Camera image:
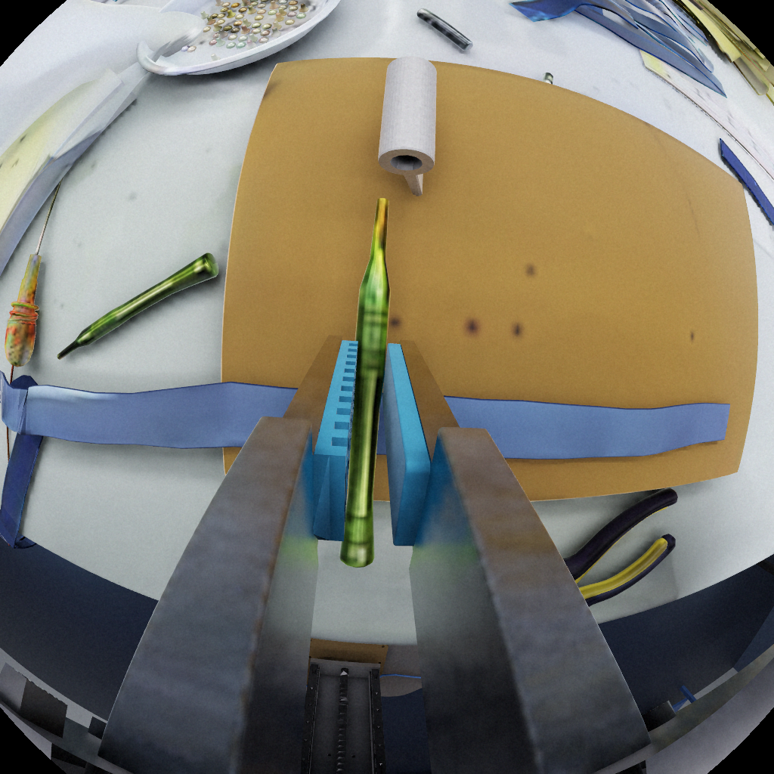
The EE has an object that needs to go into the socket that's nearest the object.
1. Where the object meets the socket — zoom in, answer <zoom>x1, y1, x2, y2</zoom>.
<zoom>300, 110, 480, 290</zoom>
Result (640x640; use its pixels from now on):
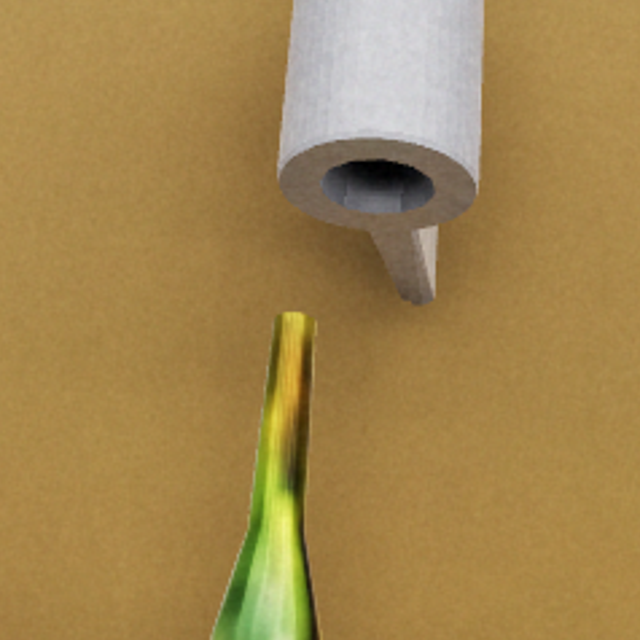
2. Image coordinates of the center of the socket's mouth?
(377, 187)
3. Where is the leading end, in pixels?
(295, 321)
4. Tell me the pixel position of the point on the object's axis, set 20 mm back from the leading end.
(272, 570)
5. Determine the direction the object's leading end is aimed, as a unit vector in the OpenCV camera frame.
[0.08, -0.99, -0.11]
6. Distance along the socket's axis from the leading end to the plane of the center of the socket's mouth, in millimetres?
12.8 mm
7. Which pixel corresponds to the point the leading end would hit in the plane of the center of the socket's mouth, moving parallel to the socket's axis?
(306, 179)
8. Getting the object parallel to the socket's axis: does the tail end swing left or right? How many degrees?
right, 1°
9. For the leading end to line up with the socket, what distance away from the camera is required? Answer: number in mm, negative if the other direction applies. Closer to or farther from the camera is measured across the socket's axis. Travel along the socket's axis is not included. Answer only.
0.5
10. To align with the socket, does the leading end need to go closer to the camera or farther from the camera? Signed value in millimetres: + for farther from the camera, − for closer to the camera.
0.5
